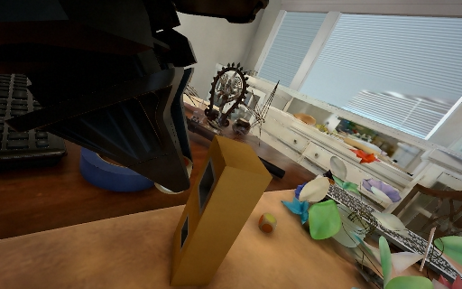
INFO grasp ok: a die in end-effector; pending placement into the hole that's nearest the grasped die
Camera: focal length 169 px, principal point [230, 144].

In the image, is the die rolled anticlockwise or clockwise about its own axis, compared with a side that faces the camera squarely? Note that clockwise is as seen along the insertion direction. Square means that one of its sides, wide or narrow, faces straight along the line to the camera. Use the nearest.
clockwise
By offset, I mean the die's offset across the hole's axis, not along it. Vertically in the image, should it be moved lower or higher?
Lower
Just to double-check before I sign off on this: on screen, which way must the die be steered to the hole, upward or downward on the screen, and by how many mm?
Downward, 2.5 mm
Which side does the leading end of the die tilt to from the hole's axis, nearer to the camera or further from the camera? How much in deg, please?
nearer, 5°
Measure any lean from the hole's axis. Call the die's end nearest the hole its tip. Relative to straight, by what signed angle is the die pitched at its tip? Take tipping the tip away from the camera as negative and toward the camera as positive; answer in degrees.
+5°
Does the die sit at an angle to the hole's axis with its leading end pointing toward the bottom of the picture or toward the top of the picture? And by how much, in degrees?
down, 2°
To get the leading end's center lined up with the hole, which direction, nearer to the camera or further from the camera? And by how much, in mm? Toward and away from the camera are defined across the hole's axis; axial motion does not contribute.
Can't tell exactly from this view: probably between 3.0 mm nearer and 9.0 mm further. I'd look again from closer, or from another side.
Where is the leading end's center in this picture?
[188, 176]
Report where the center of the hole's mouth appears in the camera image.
[205, 183]
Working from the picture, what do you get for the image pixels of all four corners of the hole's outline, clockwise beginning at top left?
[209, 160], [214, 180], [200, 209], [199, 185]
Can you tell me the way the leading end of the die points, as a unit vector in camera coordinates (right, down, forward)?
[0.92, 0.29, 0.27]
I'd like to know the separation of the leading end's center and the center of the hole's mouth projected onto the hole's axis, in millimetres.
14.1 mm
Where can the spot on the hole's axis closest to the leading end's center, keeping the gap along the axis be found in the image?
[187, 180]
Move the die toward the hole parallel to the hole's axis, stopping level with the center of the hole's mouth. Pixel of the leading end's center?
[206, 180]
